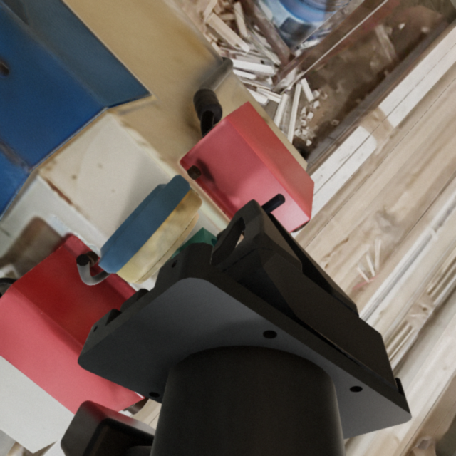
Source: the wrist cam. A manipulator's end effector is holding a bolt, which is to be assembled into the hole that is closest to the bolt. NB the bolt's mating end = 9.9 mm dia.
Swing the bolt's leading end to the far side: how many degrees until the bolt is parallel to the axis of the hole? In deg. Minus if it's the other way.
-17

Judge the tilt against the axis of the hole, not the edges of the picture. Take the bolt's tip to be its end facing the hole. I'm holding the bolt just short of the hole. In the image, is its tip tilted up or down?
Up

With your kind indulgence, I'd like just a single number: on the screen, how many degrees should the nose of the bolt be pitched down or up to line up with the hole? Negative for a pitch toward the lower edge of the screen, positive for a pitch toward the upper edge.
-4°

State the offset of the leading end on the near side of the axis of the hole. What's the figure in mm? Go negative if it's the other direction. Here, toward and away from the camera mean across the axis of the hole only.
-2.1
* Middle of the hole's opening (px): [217, 245]
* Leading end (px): [222, 240]
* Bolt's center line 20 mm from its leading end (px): [245, 224]
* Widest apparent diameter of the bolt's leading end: 17 px
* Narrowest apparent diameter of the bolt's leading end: 10 px
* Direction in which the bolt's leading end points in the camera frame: [-0.66, 0.49, 0.57]
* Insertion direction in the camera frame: [-0.71, 0.63, 0.31]
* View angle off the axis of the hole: 69°
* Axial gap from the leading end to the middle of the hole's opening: 3.7 mm
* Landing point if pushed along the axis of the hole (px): [218, 244]
